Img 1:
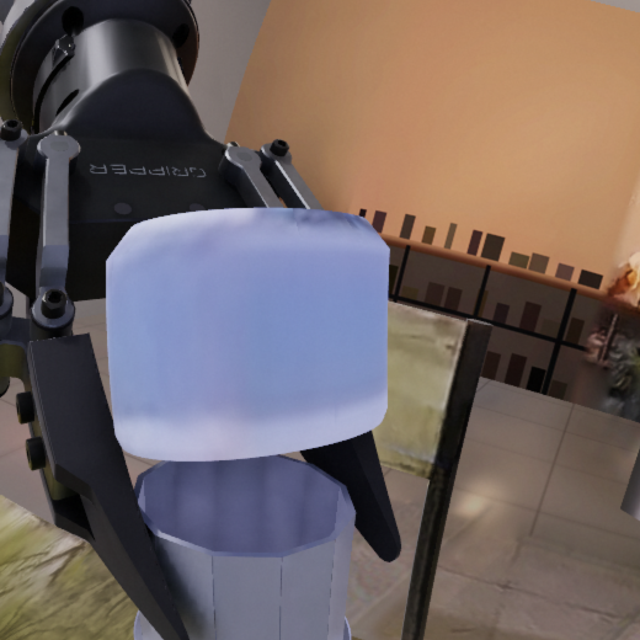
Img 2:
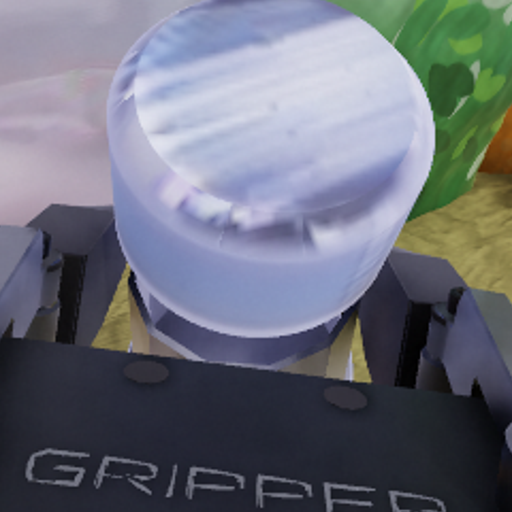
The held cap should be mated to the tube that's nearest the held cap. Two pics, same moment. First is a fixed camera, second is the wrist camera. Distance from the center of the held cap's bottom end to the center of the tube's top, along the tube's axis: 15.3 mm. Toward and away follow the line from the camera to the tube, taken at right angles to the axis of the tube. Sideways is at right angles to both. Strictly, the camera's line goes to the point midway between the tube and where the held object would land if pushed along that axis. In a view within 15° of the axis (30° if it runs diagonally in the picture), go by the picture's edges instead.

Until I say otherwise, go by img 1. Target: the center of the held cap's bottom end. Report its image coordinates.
[251, 423]

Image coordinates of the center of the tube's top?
[243, 494]

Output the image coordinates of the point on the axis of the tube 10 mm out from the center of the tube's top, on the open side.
[246, 445]

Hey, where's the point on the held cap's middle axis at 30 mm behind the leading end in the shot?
[247, 253]

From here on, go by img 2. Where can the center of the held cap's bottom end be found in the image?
[255, 203]

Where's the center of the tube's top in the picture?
[247, 265]

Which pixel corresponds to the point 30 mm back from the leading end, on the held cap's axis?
[275, 107]

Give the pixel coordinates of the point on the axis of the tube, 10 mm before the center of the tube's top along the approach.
[250, 231]

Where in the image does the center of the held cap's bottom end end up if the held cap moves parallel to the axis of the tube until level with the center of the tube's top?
[251, 257]

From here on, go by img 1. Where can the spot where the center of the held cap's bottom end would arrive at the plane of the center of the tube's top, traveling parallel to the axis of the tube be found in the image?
[245, 499]

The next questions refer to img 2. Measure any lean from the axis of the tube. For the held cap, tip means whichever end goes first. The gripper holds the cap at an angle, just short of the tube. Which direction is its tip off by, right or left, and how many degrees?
Left, 4 degrees

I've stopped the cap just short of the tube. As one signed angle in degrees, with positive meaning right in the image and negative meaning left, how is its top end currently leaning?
4°

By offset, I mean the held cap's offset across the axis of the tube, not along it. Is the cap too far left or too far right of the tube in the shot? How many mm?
Right, 1 mm

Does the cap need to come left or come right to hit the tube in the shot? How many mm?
Left, 1 mm

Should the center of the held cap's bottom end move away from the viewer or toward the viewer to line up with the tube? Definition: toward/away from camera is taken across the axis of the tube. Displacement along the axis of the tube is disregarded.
toward

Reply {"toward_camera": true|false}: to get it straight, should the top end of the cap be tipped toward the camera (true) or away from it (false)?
{"toward_camera": false}

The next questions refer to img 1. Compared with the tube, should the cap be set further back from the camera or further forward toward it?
Further back

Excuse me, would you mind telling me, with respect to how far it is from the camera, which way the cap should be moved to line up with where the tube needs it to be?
Farther from the camera
